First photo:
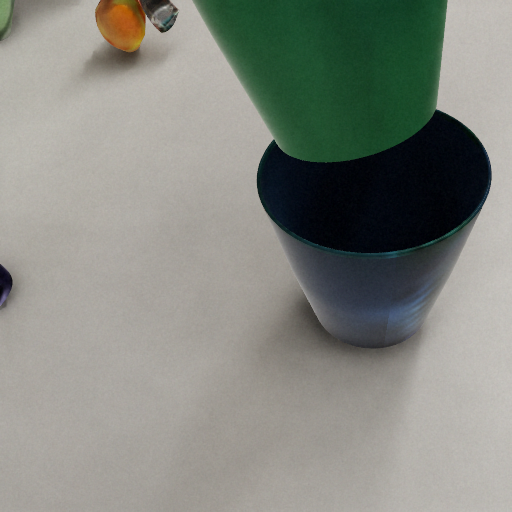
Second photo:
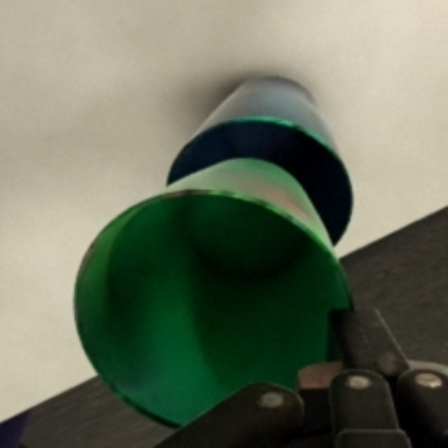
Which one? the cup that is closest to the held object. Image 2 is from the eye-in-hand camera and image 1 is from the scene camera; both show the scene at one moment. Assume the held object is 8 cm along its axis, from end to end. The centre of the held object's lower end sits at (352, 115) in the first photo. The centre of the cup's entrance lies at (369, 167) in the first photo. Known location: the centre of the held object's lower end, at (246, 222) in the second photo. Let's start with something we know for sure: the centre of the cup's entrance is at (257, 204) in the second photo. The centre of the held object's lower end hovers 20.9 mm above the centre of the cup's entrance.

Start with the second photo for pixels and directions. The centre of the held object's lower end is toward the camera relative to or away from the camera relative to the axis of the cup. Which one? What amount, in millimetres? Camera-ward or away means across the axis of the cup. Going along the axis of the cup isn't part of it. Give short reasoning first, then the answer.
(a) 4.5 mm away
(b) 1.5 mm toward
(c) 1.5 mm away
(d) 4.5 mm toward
The second photo: leading end at (246, 222), cup at (257, 204)
The first photo: leading end at (352, 115), cup at (369, 167)
Let g be the gap along the axis, d the offset away from the second photo's camera, and s the offset to the right in the second photo
s ≈ -3.4 mm
In the second photo it looks 7.6 mm out along the axis: 0.54 g + 0.84 d + 0.01 s = 7.6
In the first photo it looks 16.5 mm out along the axis: 0.74 g - 0.52 d + 0.42 s = 16.5
Solving: g = 21.1 mm, d = -4.5 mm
=> d

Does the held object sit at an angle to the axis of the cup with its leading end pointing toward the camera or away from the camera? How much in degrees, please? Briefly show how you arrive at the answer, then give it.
If it were straight, the held object would be seen about 35° from end-on
It's seen about 22° from end-on
Its rear end leans 35 - 22 = 13° toward the camera, so its leading end points away from the camera
=> Away, 13°

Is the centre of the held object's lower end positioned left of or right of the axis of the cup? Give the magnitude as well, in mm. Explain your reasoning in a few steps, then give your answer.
Leading end at (246, 222), cup at (257, 204)
Gap along the axis ≈ 20.9 mm
Pushed straight in, it lands at (251, 194)
Its miss has a component of 8.0 px left
Scale that way ≈ 2.38 px/mm
Offset = 8.0 / 2.38 = 3.4 mm
=> Left, 3.4 mm

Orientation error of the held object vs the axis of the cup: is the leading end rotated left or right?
Right
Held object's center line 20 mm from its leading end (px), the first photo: (339, 56)
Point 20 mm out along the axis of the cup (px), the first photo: (369, 119)
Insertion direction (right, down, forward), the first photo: [0.15, 0.63, 0.76]
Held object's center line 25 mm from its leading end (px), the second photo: (238, 247)
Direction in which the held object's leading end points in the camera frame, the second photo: [0.16, -0.38, 0.91]
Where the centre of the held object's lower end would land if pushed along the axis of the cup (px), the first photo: (353, 164)

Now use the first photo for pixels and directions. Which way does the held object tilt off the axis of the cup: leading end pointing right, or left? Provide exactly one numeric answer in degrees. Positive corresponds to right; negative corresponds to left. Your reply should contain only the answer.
10

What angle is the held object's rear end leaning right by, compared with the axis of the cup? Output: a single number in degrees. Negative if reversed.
-10
